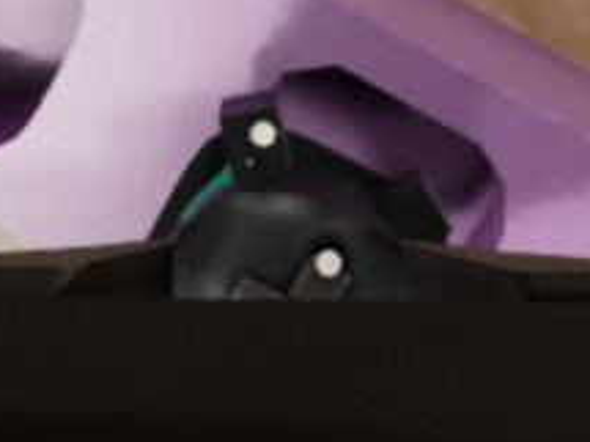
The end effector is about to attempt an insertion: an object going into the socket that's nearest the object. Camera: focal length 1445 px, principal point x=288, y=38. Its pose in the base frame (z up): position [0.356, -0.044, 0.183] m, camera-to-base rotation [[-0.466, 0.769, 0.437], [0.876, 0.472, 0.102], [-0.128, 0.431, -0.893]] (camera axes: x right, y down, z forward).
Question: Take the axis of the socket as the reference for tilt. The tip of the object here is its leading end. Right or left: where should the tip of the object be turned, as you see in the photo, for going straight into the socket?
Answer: right

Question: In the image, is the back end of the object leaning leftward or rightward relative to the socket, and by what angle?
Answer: Rightward, 5°

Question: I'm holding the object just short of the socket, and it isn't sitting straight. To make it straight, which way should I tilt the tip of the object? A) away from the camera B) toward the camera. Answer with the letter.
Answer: B

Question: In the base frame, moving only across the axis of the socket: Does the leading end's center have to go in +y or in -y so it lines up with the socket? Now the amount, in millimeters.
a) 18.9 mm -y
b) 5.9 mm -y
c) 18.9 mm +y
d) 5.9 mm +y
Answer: d

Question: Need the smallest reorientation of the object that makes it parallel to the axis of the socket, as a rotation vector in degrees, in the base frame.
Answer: [1, 14, 0]

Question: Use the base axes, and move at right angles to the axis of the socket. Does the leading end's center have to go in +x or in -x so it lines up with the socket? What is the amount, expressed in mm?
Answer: 3.6 mm -x

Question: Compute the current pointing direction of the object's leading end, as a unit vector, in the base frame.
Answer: [0.24, -0.01, -0.97]

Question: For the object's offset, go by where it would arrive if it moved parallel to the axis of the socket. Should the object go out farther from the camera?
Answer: No

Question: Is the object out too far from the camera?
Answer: Yes
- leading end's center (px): x=293, y=257
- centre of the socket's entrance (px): x=353, y=221
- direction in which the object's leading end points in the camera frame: [0.00, -0.24, 0.97]
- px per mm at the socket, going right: 7.5
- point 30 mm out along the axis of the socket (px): x=330, y=363
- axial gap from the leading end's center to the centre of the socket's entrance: 8.7 mm
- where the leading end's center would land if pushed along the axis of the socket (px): x=302, y=220
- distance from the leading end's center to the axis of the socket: 6.9 mm
